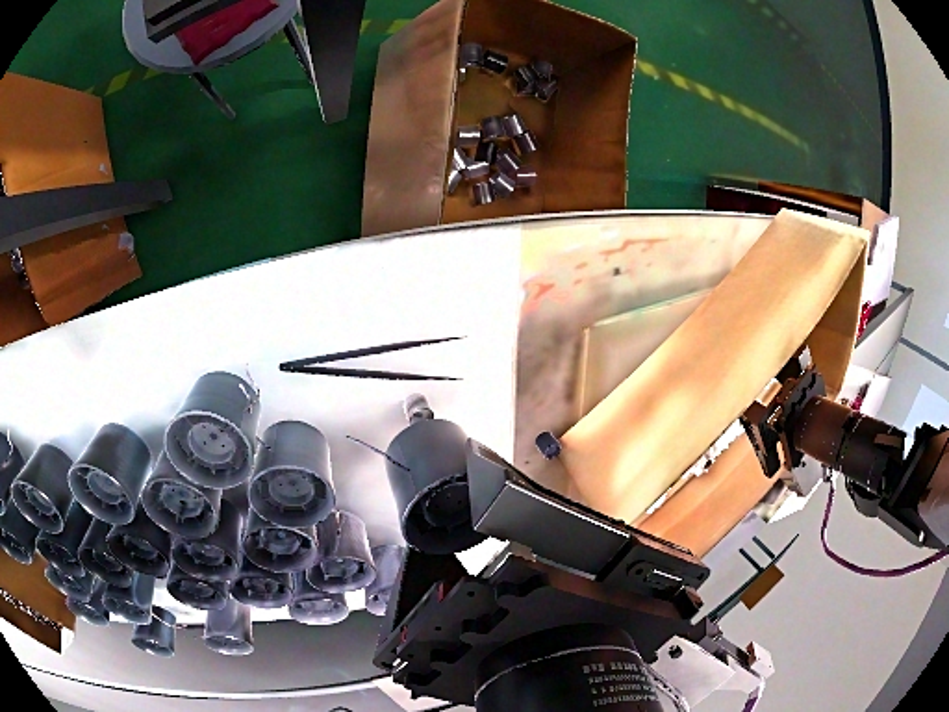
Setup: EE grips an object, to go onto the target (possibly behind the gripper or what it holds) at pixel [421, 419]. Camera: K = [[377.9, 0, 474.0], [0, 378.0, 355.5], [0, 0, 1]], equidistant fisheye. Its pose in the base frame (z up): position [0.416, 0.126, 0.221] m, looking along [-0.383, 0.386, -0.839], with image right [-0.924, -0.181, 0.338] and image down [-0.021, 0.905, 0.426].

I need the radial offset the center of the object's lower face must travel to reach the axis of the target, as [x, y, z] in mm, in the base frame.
[-5.4, 0.7, 0.0]

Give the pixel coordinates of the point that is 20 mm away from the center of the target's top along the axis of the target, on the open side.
(429, 437)

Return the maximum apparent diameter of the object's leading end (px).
90

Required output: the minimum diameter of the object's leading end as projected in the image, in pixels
69

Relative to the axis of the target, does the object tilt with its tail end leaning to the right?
Yes

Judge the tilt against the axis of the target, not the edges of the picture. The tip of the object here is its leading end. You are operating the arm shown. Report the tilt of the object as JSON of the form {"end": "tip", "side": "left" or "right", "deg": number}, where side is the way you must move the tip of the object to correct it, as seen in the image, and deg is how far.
{"end": "tip", "side": "right", "deg": 4}

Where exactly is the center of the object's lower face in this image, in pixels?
(428, 457)

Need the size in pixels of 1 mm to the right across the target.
1.5

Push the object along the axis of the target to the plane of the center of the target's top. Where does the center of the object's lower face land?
(413, 418)

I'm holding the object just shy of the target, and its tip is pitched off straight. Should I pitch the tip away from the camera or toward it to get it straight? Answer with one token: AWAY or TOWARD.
TOWARD

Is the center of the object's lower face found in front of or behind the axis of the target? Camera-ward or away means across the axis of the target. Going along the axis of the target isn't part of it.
In front

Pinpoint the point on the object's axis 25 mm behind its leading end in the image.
(442, 484)
